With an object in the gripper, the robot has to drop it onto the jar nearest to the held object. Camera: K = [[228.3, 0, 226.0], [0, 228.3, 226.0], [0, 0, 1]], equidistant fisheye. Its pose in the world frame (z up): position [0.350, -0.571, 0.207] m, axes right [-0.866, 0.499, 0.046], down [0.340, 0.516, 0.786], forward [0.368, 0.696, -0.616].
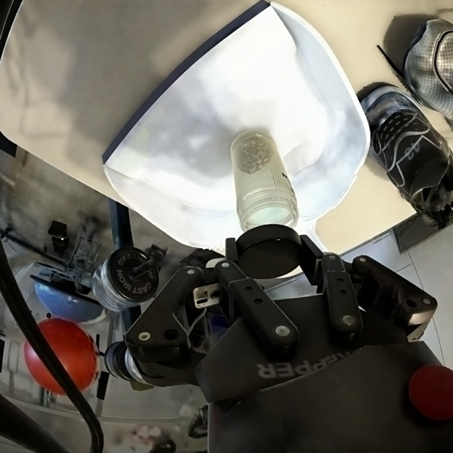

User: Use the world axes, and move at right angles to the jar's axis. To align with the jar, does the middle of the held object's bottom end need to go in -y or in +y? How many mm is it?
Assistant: -y, 7 mm
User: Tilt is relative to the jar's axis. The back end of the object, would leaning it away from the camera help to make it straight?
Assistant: Yes
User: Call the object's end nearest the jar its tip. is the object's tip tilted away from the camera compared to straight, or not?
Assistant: yes
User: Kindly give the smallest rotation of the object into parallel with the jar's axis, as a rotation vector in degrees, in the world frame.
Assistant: [-6, 2, 0]
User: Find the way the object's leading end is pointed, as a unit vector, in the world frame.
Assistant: [0.03, 0.10, -0.99]
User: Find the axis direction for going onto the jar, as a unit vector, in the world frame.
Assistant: [0.00, 0.00, -1.00]
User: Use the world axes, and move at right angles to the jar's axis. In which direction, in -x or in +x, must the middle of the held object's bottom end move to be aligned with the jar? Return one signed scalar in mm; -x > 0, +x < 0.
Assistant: 8
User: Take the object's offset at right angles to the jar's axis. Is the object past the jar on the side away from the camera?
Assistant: Yes
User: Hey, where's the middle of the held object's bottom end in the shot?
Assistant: (267,247)
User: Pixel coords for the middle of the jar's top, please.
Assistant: (270,224)
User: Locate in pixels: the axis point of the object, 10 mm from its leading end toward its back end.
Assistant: (269,258)
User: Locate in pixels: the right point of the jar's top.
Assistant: (299,219)
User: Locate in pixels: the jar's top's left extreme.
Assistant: (242,230)
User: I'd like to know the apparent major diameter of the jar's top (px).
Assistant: 58 px
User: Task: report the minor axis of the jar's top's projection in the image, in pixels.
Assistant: 35 px
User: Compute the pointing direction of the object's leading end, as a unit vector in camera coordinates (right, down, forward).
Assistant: [-0.02, -0.72, 0.69]
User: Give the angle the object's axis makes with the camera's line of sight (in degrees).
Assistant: 53°
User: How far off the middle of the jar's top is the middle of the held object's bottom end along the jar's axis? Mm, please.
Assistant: 13 mm
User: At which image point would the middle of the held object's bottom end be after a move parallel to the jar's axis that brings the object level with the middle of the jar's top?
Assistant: (264,232)
